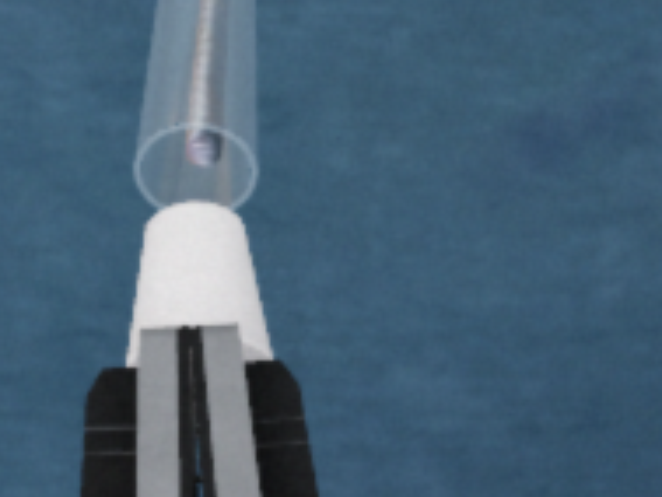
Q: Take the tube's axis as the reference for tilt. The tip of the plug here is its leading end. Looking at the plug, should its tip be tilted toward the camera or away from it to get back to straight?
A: away

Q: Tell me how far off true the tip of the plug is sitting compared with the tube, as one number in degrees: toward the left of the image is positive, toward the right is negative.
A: 4°

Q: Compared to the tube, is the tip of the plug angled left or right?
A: Left.

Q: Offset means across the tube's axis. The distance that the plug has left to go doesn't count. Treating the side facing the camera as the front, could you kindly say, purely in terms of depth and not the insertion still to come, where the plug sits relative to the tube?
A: In front of it

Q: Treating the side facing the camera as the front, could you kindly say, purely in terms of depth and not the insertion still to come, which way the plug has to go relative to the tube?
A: Toward the back
